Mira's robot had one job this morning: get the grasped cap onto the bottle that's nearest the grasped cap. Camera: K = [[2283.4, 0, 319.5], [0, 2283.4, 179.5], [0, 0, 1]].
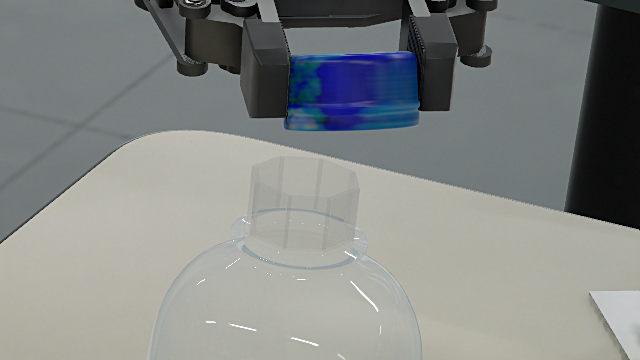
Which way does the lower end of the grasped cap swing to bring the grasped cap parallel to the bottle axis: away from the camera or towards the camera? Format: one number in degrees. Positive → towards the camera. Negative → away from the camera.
-19
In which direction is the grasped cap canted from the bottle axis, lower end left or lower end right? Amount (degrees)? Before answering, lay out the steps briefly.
Lower end at (351, 127)
10 mm back along its center line: (350, 84)
If it were straight, that would be at (356, 87)
The difference has a component of 6.2 px left
At about 4.35 px/mm, that's 6.2 / 4.35 = 1.4 mm
Its top leans asin(1.4 / 10) = 8° that way, so its lower end points right
Answer: right, 8 degrees
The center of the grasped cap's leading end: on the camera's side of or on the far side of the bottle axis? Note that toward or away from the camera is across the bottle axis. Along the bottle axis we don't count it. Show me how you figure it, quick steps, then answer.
Lower end at (351, 127), bottle at (305, 177)
Gap along the axis ≈ 12.3 mm
Pushed straight on, it lands at (346, 176)
Its miss has a component of 5.1 px away from the camera
Scale that way ≈ 1.66 px/mm
Offset = 5.1 / 1.66 = 3.1 mm
Answer: far side
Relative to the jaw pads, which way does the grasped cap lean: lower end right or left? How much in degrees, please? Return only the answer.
0 degrees
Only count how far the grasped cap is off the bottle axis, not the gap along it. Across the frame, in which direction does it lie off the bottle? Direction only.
right
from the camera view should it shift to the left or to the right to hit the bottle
to the left
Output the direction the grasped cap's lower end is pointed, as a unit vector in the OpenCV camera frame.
[0.03, 1.00, 0.07]
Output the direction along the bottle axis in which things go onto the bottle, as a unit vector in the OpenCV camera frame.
[-0.10, 0.92, 0.39]
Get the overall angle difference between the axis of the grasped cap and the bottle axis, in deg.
20 degrees
